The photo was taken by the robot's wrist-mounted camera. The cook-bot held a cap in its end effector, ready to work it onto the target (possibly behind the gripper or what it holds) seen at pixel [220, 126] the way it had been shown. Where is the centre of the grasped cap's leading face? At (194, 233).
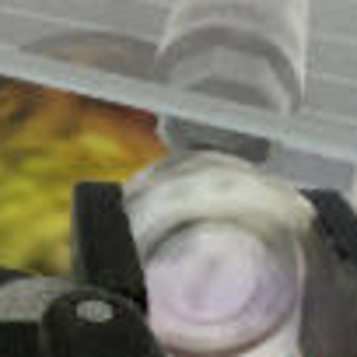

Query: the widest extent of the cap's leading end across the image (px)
189 px
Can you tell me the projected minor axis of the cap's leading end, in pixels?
162 px
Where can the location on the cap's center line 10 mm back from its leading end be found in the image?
(206, 270)
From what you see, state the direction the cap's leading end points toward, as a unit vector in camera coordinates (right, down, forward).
[0.00, -0.32, 0.95]
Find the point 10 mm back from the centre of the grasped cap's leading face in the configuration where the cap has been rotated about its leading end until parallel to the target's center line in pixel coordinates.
(186, 273)
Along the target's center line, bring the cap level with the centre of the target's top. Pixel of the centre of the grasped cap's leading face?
(217, 121)
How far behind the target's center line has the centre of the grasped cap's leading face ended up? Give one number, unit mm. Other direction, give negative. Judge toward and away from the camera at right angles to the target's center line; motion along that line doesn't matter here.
-0.8
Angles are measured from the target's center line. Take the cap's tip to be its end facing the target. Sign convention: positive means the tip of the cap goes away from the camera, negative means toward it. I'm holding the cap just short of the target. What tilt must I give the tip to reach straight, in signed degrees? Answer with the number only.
-6
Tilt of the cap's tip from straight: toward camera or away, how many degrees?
Away, 6°
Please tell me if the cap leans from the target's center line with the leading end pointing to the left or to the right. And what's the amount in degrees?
Left, 16°
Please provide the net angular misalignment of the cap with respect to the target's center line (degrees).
17°
